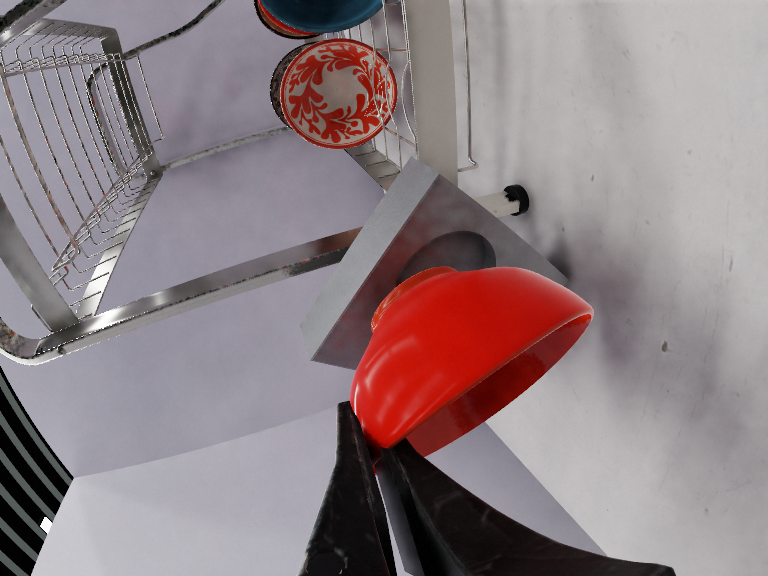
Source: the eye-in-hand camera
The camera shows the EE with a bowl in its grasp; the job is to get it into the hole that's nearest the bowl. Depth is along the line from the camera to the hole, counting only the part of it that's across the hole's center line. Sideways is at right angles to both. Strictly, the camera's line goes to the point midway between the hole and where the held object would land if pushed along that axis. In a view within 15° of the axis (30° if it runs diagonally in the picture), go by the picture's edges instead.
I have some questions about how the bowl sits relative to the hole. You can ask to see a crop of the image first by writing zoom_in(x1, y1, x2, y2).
zoom_in(250, 130, 630, 510)
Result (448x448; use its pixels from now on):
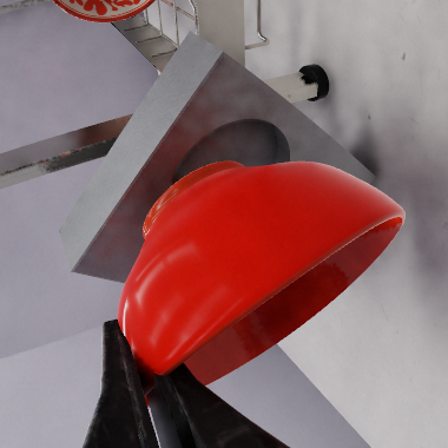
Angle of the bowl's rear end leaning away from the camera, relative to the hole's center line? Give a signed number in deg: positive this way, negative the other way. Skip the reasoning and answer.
16.4
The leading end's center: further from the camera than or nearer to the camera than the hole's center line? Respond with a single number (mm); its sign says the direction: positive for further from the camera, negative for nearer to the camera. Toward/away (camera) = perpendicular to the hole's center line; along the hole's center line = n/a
-15.2
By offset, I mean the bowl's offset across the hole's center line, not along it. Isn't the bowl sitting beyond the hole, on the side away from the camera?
No
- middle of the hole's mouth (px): [233, 181]
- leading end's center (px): [196, 205]
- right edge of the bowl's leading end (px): [244, 167]
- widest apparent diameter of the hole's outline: 138 px
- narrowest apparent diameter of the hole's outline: 95 px
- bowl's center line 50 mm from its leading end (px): [269, 306]
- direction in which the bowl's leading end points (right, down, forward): [-0.48, -0.70, 0.53]
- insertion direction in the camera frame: [-0.35, -0.56, 0.75]
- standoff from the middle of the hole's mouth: 11.8 mm
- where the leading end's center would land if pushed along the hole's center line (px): [184, 188]
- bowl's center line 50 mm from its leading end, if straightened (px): [259, 297]
